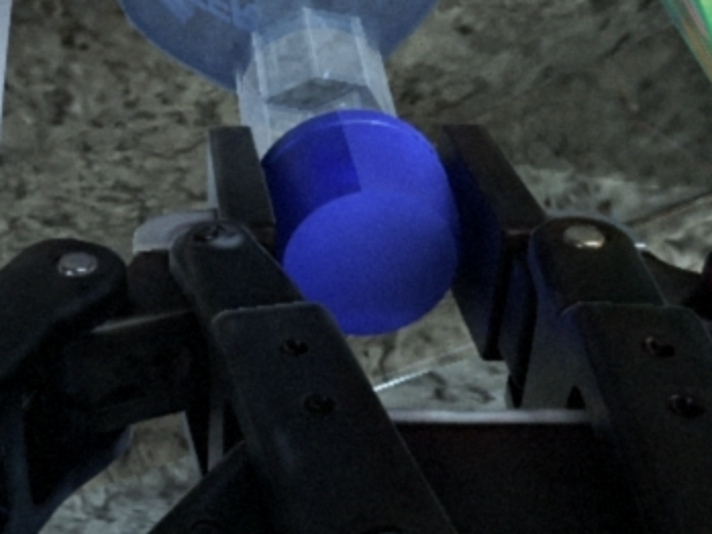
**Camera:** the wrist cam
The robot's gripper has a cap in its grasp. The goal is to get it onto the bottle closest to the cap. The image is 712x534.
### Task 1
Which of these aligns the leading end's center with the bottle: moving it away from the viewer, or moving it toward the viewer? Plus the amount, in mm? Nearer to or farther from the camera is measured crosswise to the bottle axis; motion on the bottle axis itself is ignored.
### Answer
Toward, 2.7 mm

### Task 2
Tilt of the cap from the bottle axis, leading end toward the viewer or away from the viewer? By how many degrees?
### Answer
Away, 18 deg

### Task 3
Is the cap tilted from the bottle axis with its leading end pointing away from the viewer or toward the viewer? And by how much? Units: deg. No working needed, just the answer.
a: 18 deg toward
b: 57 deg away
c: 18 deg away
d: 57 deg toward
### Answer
c

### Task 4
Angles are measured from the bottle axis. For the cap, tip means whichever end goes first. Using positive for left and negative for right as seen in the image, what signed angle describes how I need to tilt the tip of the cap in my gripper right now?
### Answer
-3°

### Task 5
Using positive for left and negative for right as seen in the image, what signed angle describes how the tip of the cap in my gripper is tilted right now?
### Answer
3°
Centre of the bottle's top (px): (319, 127)
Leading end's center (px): (345, 195)
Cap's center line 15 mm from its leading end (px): (361, 242)
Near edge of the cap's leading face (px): (327, 110)
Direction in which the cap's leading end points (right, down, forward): [0.05, -0.47, 0.88]
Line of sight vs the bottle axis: 44 deg
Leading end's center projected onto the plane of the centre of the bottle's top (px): (333, 136)
